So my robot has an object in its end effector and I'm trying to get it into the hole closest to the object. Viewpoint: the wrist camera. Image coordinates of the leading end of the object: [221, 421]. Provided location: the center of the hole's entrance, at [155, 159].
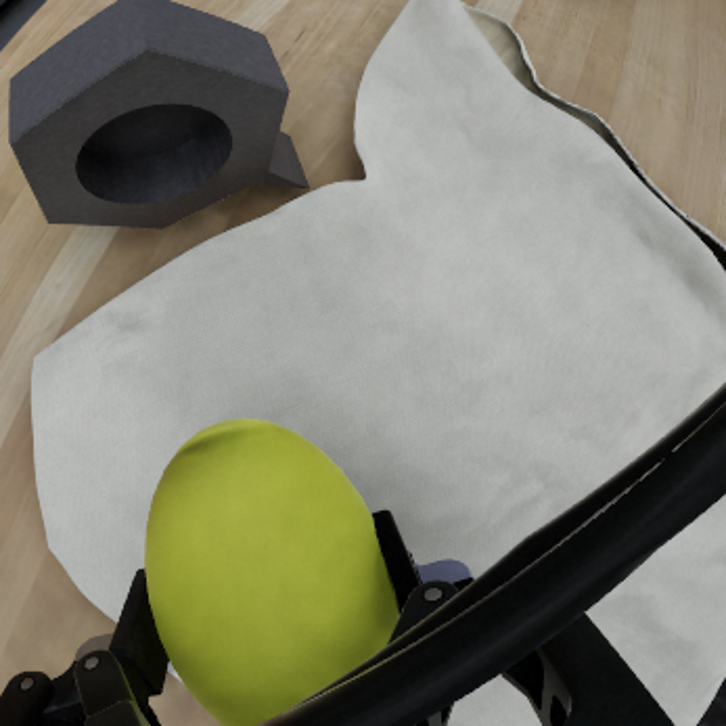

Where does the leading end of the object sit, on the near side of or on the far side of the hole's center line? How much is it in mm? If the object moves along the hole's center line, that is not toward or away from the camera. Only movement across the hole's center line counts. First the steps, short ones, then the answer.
Leading end at [221, 421], hole at [155, 159]
Gap along the axis ≈ 108.5 mm
Pushed straight in, it lands at [152, 136]
Its miss has a component of 22.3 px to the near side
Scale that way ≈ 1.58 px/mm
Offset = 22.3 / 1.58 = 14.1 mm
Answer: 14.1 mm to the near side
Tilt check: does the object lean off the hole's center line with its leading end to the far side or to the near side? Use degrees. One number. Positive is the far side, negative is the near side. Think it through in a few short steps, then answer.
If it were straight, the object would be seen about 83° from end-on
It's seen about 83° from end-on
Its back end leans 83 - 83 = 0°
Answer: 0
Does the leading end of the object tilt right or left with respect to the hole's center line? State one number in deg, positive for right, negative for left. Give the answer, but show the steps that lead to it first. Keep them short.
Leading end at [221, 421]
50 mm back along its center line: [269, 581]
If it were straight, that would be at [266, 582]
The difference has a component of 3.0 px right
At about 3.36 px/mm, that's 3.0 / 3.36 = 0.9 mm
Its back end leans asin(0.9 / 50) = 1° that way, so its leading end points left
Answer: -1
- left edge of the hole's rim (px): [78, 179]
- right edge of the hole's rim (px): [232, 142]
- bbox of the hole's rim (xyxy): [76, 104, 232, 203]
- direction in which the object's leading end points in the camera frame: [-0.28, -0.95, 0.12]
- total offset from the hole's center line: 14.1 mm
